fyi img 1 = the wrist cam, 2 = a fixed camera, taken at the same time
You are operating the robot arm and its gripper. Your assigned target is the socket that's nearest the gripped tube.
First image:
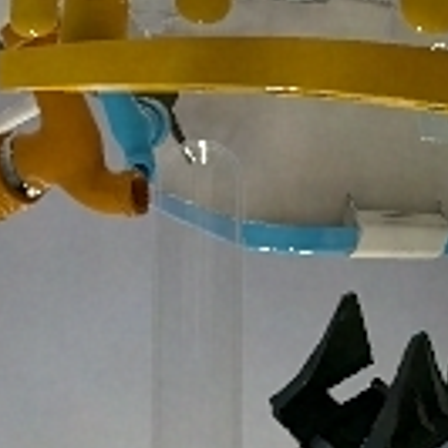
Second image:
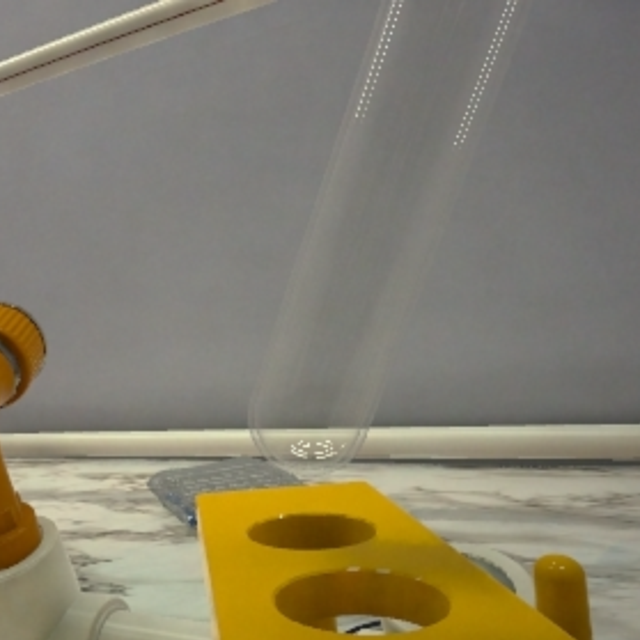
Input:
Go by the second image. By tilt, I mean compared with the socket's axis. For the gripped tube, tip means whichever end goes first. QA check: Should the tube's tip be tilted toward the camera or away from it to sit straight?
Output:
The tip should be tilted 12° toward the camera.
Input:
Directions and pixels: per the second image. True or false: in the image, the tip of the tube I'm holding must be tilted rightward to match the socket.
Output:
True
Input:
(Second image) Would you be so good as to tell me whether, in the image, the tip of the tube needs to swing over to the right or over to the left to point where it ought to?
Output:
It needs to swing 23° over to the right.
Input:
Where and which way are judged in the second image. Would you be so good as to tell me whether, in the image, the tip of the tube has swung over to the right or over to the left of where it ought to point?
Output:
It has swung 23° over to the left.
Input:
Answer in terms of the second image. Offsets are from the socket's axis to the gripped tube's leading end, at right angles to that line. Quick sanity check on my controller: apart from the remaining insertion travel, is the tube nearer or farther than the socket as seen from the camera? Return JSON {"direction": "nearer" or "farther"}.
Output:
{"direction": "nearer"}
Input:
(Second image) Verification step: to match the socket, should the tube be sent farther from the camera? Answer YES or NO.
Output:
YES
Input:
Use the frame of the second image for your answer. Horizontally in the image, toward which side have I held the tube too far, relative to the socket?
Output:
The left.
